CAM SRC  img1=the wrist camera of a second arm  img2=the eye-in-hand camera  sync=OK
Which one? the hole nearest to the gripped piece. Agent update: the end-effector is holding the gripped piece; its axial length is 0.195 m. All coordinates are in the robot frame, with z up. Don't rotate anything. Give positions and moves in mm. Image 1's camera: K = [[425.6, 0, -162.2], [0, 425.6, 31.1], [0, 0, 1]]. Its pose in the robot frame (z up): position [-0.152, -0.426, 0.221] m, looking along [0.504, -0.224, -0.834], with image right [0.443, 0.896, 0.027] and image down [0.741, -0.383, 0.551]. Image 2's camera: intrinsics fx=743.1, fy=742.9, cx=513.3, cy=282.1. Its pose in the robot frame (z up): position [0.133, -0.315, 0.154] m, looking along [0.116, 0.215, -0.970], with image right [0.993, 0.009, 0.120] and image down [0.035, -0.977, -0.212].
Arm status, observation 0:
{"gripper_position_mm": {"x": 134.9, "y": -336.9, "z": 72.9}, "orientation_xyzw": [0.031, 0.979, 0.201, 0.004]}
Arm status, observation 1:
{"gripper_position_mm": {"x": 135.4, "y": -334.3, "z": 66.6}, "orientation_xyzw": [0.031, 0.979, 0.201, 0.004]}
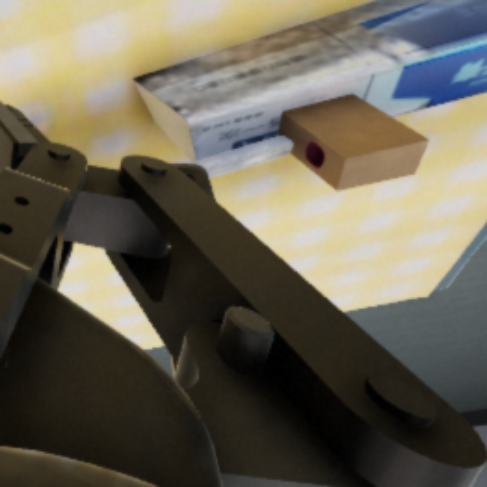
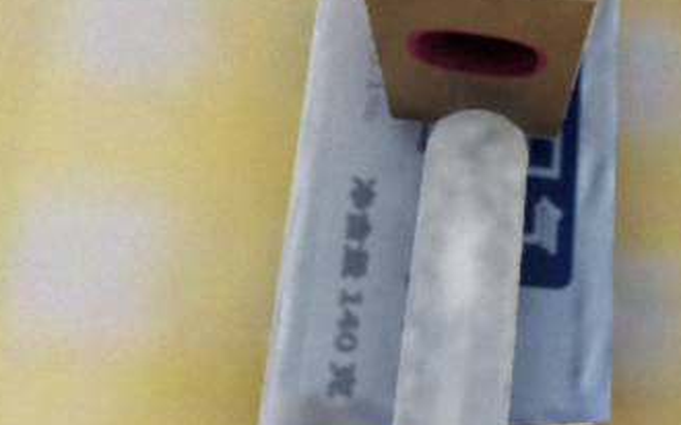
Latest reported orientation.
[0.031, 0.979, 0.201, 0.004]
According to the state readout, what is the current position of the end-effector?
{"x": 135.4, "y": -334.3, "z": 66.6}
